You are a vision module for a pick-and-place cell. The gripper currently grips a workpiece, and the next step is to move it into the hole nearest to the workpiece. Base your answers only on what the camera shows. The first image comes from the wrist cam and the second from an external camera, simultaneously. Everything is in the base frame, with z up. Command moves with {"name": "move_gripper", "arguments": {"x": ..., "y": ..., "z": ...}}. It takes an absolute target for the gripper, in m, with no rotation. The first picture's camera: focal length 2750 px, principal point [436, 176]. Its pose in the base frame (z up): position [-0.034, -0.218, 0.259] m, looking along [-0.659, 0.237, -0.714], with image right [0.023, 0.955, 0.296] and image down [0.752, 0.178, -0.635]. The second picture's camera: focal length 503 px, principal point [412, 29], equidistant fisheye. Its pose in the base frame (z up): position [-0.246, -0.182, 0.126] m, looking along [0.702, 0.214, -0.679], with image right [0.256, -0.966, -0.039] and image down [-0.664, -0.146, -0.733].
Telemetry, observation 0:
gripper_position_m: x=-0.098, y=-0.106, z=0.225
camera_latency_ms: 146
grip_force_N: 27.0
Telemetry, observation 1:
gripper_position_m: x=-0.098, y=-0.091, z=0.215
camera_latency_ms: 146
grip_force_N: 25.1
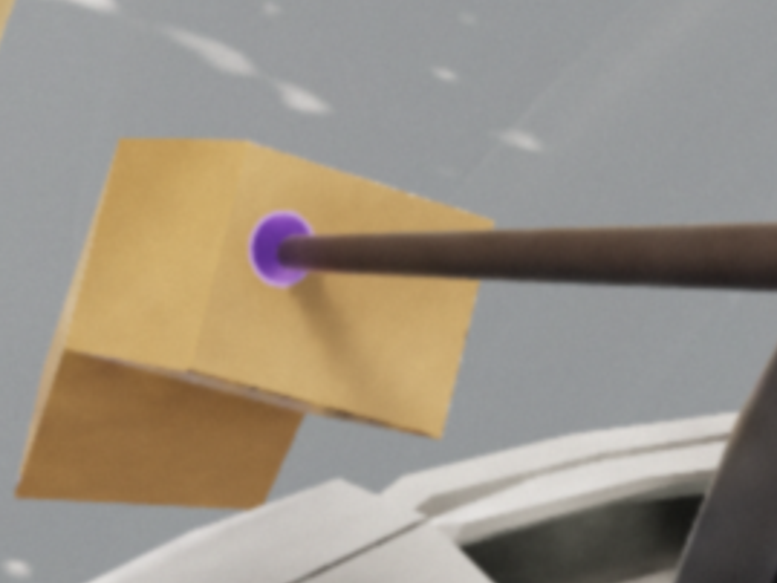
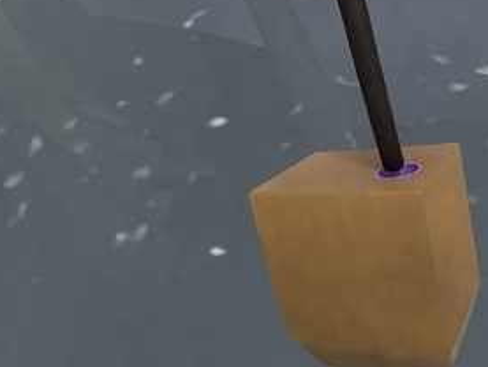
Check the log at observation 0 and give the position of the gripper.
x=-0.098, y=-0.106, z=0.225
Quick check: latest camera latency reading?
146 ms
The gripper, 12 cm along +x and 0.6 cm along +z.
{"name": "move_gripper", "arguments": {"x": 0.022, "y": -0.091, "z": 0.221}}
